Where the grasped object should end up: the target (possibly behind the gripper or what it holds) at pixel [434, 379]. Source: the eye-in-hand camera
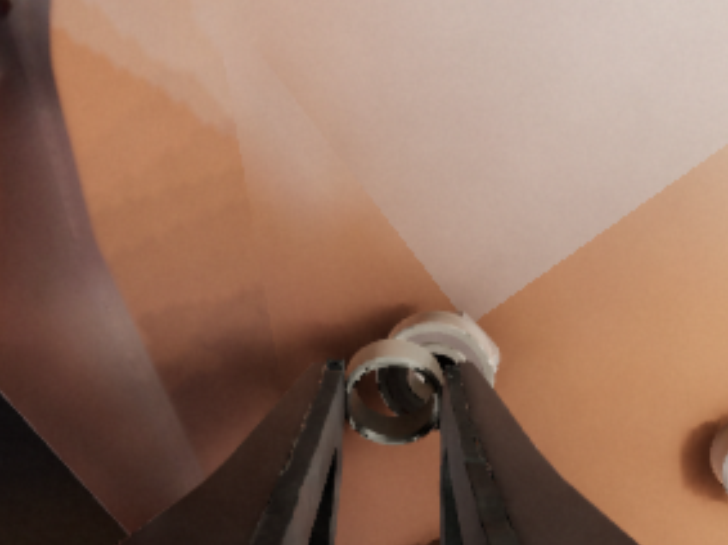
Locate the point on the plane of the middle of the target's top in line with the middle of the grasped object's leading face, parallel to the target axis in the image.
[396, 374]
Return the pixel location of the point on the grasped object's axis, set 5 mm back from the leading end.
[393, 397]
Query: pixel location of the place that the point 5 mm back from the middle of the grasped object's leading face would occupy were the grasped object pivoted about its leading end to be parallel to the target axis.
[390, 394]
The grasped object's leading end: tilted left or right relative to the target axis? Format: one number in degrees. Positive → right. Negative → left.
-7
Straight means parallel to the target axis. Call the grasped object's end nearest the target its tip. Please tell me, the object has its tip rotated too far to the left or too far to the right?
Too far to the left.
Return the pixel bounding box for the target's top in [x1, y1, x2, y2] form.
[375, 324, 493, 432]
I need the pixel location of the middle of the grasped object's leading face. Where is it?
[394, 381]
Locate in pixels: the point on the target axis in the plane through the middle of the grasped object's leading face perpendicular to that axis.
[433, 386]
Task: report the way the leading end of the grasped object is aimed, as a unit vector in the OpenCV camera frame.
[0.02, -0.35, 0.94]
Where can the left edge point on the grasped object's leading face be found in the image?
[345, 372]
